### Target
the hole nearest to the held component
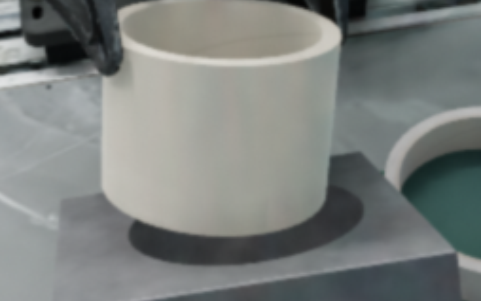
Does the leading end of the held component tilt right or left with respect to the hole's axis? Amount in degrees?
left, 10°
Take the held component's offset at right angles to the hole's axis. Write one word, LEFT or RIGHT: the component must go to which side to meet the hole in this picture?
RIGHT
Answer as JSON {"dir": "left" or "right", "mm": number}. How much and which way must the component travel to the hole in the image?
{"dir": "right", "mm": 9.2}
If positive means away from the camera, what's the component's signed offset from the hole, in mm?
+7.5 mm
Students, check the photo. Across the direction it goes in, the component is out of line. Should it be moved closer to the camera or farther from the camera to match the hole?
Closer
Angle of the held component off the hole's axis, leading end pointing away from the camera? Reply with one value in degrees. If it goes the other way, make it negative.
8
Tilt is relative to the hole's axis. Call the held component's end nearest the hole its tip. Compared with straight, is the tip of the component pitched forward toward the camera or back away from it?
The tip is pitched back away from the camera.
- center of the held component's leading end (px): [212, 183]
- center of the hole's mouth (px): [243, 218]
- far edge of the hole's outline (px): [237, 182]
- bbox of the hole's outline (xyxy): [127, 179, 364, 265]
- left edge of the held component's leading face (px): [101, 180]
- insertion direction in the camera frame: [0.16, 0.96, 0.23]
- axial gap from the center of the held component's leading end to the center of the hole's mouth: 12.1 mm
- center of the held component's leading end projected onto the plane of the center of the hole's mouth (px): [217, 214]
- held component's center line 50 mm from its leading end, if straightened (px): [192, 48]
